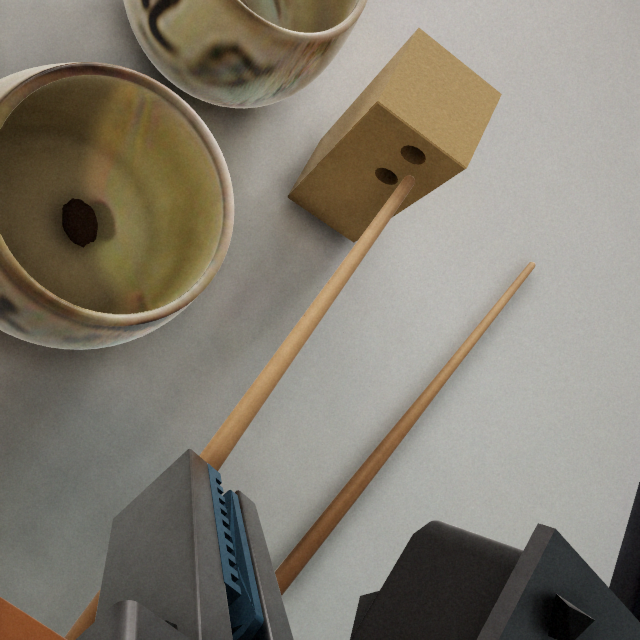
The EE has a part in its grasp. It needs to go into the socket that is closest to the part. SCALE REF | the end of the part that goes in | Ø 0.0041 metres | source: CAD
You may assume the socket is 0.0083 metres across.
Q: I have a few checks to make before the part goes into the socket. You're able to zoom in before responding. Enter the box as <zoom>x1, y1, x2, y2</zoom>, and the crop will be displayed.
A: <zoom>360, 120, 500, 260</zoom>
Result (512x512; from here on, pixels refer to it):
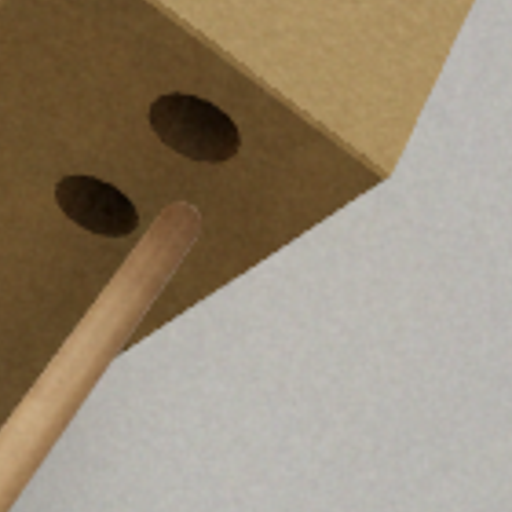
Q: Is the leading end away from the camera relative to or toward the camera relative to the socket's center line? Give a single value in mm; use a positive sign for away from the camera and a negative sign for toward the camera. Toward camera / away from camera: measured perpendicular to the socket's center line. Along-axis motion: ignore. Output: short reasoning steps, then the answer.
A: Leading end at [189, 211], socket at [194, 128]
Gap along the axis ≈ 4.1 mm
Pushed straight in, it lands at [207, 174]
Its miss has a component of 35.4 px away from the camera
Scale that way ≈ 7.04 px/mm
Offset = 35.4 / 7.04 = 5.0 mm
Answer: 5.0
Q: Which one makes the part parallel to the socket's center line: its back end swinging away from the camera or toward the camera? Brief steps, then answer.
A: If it were straight, the part would be seen about 56° from end-on
It's seen about 49° from end-on
Its back end leans 56 - 49 = 7° toward the camera, so its leading end points away from the camera
Answer: Away
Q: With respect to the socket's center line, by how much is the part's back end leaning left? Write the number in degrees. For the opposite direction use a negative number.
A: 7
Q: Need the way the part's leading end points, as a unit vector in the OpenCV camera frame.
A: [0.52, -0.73, 0.44]
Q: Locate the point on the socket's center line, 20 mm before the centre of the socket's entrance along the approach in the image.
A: [99, 312]
